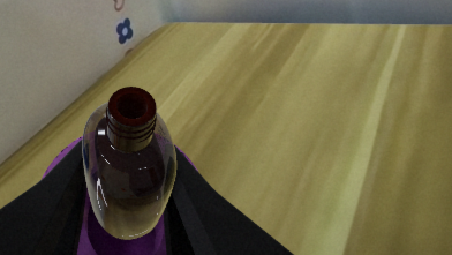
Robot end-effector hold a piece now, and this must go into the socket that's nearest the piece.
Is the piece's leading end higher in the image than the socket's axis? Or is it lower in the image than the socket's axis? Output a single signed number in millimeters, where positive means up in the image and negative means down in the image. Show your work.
Leading end at (124, 191), socket at (122, 209)
Gap along the axis ≈ 8.3 mm
Pushed straight in, it lands at (123, 197)
Its miss has a component of 12.1 px up in the image
Scale that way ≈ 2.88 px/mm
Offset = 12.1 / 2.88 = 4.2 mm
=> 4.2
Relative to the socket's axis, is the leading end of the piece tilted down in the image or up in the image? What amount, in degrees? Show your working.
Leading end at (124, 191)
50 mm back along its center line: (131, 110)
If it were straight, that would be at (132, 131)
The difference has a component of 20.9 px up in the image
At about 3.73 px/mm, that's 20.9 / 3.73 = 5.6 mm
Its tail end leans asin(5.6 / 50) = 6° that way, so its leading end points down in the image
=> Down, 6°
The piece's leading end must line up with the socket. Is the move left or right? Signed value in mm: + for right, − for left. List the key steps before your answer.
Leading end at (124, 191), socket at (122, 209)
Gap along the axis ≈ 8.3 mm
Pushed straight in, it lands at (123, 197)
Its miss has a component of 0.9 px right
Scale that way ≈ 2.64 px/mm
Offset = 0.9 / 2.64 = 0.3 mm
=> -0.3
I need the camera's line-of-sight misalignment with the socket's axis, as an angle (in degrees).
13°
